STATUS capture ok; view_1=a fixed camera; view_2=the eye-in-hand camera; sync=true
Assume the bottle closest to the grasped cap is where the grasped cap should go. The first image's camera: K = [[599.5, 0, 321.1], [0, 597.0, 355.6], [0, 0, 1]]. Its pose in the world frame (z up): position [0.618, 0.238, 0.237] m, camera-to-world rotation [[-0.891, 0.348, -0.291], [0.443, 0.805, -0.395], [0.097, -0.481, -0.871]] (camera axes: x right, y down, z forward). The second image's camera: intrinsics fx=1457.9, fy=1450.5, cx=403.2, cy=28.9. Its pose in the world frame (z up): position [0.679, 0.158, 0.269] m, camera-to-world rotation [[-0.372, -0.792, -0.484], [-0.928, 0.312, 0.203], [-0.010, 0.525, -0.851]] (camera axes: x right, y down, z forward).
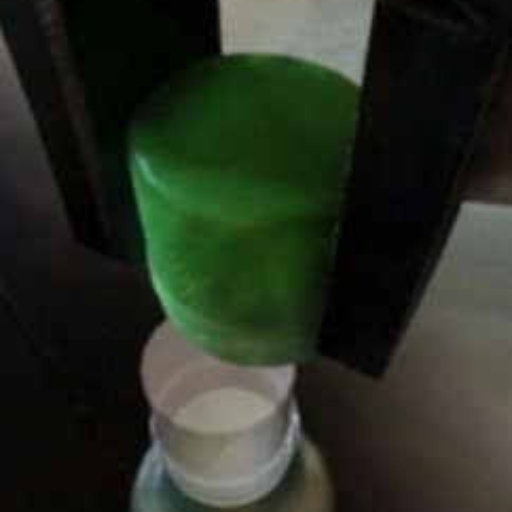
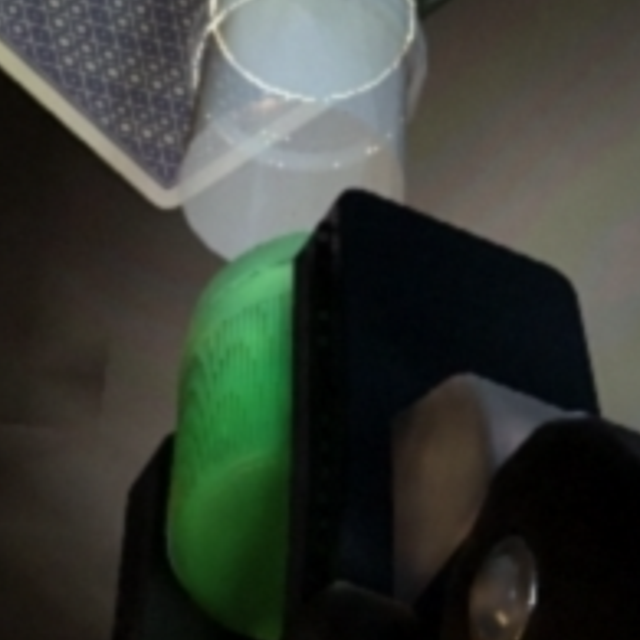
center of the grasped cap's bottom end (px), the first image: x=263, y=282
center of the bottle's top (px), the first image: x=219, y=363
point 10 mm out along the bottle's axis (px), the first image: x=215, y=324
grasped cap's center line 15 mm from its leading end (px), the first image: x=265, y=189
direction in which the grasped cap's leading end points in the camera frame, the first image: [-0.09, 0.53, 0.84]
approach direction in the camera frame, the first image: [-0.10, 0.48, 0.87]
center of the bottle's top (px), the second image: x=291, y=193
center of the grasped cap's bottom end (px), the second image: x=335, y=338
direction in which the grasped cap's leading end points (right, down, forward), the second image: [-0.05, -0.52, 0.85]
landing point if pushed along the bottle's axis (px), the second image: x=341, y=244
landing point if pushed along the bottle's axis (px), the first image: x=262, y=334

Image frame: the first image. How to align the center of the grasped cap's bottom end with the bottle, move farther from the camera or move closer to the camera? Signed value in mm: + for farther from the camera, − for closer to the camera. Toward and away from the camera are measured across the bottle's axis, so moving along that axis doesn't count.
-4.4

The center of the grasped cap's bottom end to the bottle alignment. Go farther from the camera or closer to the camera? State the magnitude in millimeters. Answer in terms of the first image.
4.4 mm closer

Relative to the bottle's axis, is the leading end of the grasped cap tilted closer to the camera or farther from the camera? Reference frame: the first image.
closer

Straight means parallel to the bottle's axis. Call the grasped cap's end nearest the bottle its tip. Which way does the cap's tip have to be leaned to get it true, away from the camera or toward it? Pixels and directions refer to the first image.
Away
